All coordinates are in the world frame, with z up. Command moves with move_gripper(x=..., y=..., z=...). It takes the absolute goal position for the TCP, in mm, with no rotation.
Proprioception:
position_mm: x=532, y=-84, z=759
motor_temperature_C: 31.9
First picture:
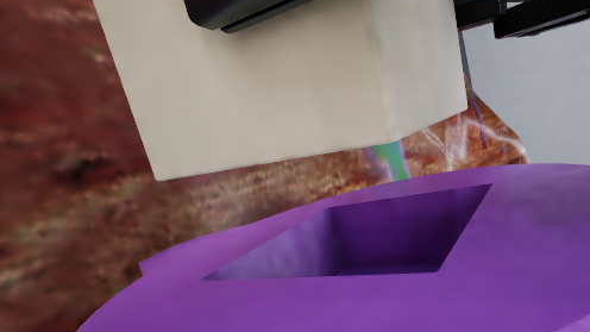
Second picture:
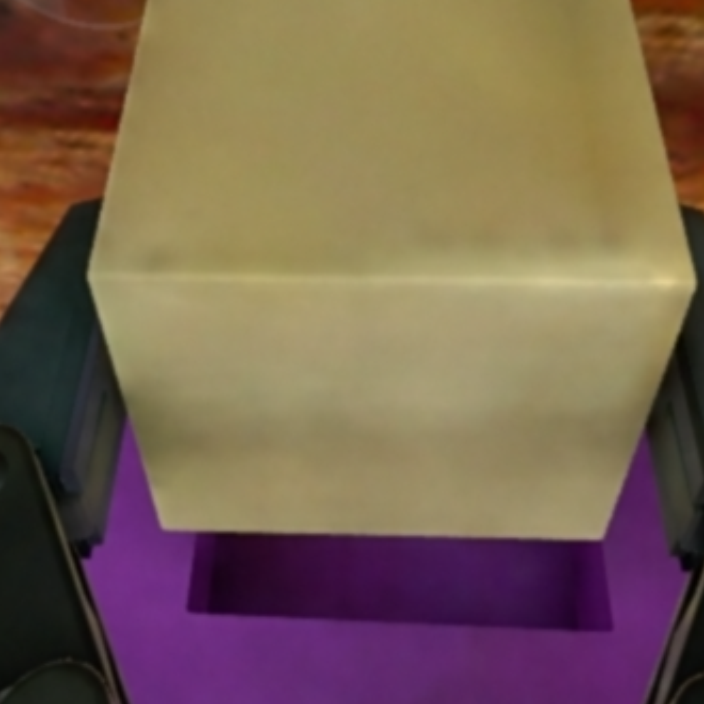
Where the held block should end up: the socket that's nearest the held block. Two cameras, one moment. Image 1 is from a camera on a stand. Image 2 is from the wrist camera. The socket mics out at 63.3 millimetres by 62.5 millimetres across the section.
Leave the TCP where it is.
move_gripper(x=532, y=-84, z=759)
